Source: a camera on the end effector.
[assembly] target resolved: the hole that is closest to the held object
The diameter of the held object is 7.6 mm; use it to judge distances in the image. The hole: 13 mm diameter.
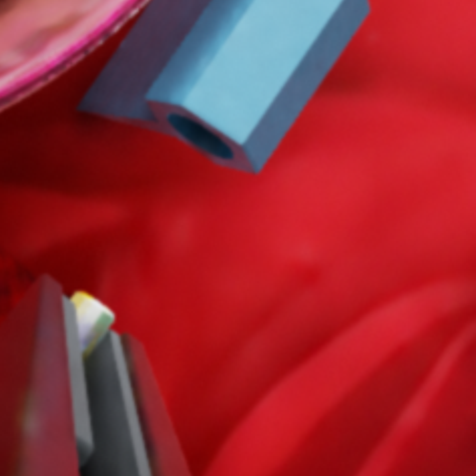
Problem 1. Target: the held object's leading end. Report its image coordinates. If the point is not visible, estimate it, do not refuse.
[97, 302]
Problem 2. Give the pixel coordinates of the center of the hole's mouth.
[199, 136]
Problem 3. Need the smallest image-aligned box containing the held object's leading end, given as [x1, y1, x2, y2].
[78, 288, 116, 316]
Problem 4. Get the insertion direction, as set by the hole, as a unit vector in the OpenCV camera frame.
[0.57, -0.82, 0.04]
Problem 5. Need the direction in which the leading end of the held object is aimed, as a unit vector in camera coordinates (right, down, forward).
[0.58, -0.81, 0.02]
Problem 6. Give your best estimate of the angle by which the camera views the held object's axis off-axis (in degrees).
87
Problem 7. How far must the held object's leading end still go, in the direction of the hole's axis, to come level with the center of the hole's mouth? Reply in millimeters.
32.2 mm
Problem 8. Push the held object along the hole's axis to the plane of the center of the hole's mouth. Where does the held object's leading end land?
[210, 138]
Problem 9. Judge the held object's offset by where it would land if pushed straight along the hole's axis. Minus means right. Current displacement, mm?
-1.7 mm
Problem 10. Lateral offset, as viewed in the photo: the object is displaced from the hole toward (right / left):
Right
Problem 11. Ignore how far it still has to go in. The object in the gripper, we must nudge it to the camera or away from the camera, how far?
Away from the camera, 2.7 mm.
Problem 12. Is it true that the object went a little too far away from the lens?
No
